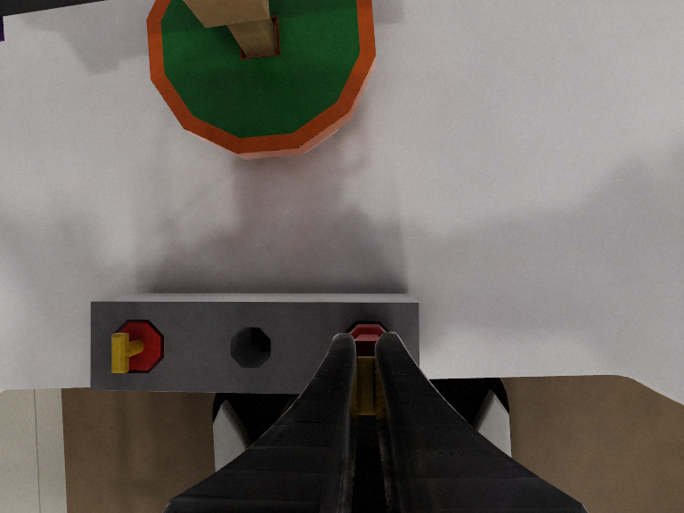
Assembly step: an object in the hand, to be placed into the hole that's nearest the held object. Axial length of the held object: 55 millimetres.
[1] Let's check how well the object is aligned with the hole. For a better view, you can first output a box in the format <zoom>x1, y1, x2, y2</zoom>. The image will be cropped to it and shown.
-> <zoom>320, 300, 470, 450</zoom>
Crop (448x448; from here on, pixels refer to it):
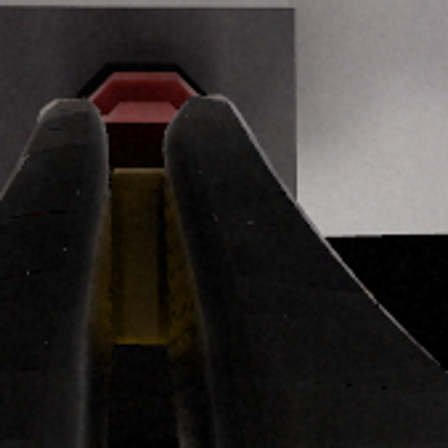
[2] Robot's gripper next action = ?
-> It's lined up and straight, so push it straight in.
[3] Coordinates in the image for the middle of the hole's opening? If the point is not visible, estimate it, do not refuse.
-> (141, 145)
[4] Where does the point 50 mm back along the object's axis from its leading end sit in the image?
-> (141, 248)
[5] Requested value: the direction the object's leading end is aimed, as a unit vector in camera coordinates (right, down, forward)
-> [0.07, 0.04, 1.00]
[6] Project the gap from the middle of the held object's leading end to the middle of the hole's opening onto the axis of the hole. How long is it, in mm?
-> Unclear from nearly end-on: roughly 0 to 14 mm. A look from the side would settle it.
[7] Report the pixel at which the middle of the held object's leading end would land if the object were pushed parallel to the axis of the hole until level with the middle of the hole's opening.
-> (146, 141)
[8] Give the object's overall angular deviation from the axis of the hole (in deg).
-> 2 degrees
